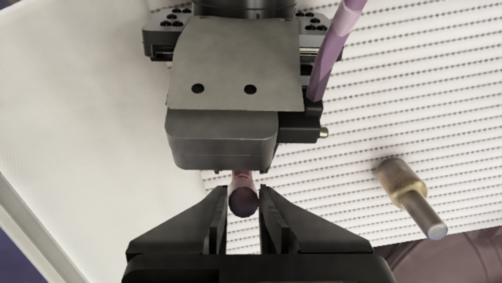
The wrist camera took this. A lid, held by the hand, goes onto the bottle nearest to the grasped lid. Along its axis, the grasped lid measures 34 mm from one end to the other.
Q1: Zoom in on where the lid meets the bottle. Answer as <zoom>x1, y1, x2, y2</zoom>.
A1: <zoom>170, 143, 310, 283</zoom>
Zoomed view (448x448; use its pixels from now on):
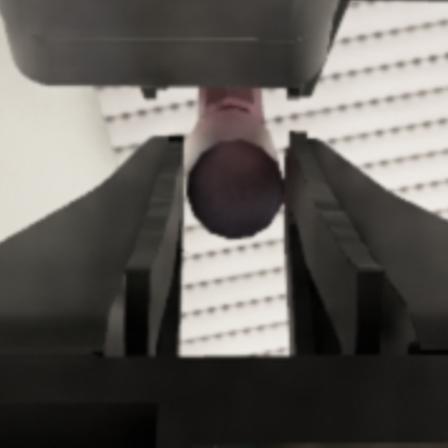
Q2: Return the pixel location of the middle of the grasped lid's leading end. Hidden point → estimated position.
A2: [230, 155]
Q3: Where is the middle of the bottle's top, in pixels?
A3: [231, 125]
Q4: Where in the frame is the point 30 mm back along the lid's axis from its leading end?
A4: [235, 186]
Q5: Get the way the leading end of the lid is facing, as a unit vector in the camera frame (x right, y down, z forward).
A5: [-0.05, -0.01, 1.00]
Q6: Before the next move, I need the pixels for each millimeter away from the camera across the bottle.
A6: 4.6
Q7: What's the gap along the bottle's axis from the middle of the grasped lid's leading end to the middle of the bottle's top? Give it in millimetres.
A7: 14 mm
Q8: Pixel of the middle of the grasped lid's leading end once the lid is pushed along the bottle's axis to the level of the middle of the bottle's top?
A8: [228, 112]
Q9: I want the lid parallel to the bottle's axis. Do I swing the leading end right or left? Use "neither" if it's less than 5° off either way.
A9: neither
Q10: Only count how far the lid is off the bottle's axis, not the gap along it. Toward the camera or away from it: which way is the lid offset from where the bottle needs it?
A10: Toward
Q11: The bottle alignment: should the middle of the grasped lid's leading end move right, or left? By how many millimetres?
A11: 0 mm
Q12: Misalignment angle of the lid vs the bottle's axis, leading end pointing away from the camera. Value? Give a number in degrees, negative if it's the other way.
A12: 24
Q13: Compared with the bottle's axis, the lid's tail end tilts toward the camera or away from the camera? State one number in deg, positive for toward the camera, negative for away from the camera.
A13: 24
